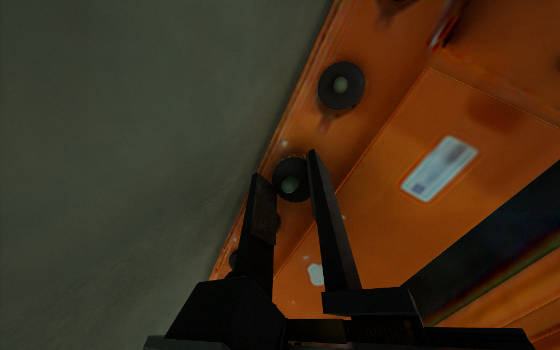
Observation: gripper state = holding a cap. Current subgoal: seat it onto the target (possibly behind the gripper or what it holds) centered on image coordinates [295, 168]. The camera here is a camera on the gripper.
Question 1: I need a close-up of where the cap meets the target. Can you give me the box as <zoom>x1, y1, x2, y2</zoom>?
<zoom>260, 130, 360, 230</zoom>
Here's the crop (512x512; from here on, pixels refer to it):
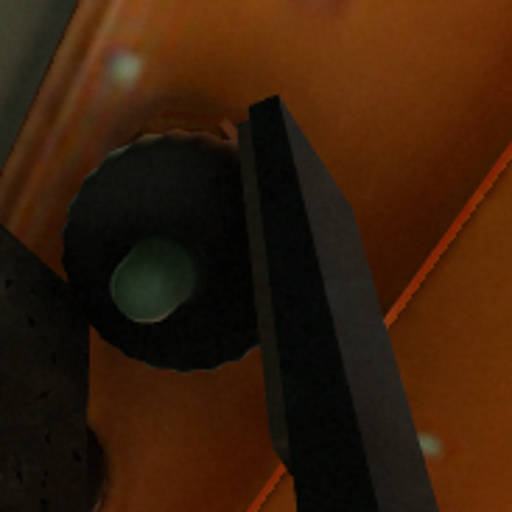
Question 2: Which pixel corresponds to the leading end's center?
(188, 244)
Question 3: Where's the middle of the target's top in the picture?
(180, 194)
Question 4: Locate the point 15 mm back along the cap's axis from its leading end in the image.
(159, 273)
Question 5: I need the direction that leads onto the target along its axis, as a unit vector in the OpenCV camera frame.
[0.31, -0.31, 0.90]
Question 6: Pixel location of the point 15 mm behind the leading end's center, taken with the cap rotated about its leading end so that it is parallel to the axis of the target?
(163, 280)
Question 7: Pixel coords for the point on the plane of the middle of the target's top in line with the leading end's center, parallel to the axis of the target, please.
(229, 186)
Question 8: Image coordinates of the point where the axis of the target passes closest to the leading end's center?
(131, 253)
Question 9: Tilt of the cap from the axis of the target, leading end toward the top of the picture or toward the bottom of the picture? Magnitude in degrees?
3° down
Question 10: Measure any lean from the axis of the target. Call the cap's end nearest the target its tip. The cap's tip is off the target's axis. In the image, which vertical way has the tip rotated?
Down
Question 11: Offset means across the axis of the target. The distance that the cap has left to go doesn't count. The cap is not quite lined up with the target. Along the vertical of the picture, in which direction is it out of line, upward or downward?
Upward
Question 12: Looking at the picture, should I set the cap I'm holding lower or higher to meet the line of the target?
lower
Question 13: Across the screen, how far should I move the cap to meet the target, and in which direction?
9 mm to the left
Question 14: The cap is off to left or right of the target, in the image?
Right
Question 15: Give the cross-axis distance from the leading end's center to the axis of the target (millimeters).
9
